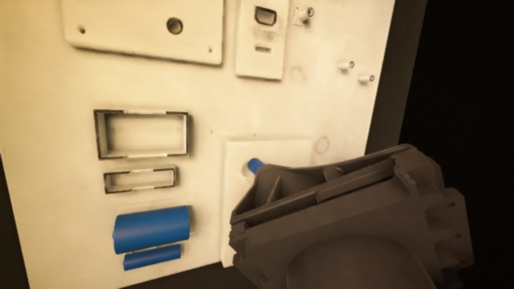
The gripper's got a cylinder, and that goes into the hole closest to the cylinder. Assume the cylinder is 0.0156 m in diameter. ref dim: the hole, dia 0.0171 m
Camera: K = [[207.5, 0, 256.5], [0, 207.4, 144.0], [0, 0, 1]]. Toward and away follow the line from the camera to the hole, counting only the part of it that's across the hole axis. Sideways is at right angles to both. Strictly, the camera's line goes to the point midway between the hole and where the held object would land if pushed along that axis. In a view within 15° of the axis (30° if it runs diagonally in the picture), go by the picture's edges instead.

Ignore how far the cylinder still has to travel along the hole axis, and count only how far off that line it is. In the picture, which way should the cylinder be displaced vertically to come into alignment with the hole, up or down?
Down

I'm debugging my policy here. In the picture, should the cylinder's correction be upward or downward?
Downward
